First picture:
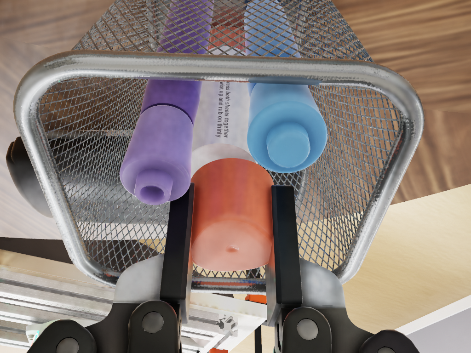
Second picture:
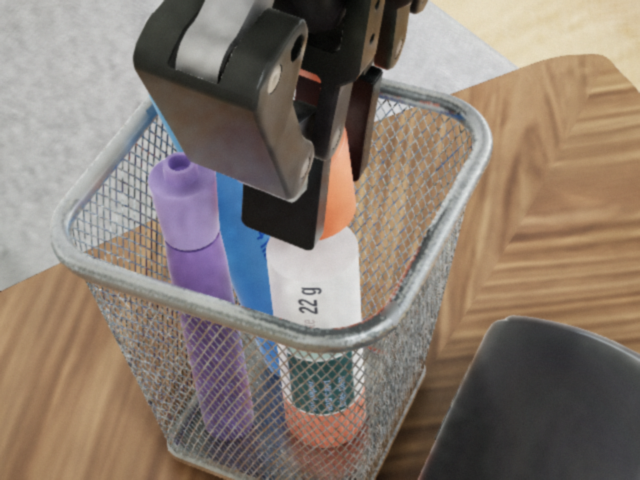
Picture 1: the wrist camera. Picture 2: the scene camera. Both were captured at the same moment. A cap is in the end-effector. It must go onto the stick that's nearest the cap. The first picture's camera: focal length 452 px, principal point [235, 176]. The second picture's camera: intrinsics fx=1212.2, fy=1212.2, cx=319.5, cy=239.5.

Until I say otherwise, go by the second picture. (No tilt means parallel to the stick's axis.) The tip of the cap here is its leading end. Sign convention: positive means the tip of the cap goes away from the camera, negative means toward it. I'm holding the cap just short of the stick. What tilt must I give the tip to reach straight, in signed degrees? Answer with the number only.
2

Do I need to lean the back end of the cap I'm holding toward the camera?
Yes.

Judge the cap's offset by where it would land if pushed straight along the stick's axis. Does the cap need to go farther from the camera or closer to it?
Closer to the camera, by 5 mm.

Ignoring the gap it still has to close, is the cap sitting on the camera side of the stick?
No

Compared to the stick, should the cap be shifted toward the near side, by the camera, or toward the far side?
Toward the near side, 5 mm.

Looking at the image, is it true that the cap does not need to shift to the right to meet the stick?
No

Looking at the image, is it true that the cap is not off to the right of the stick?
Yes
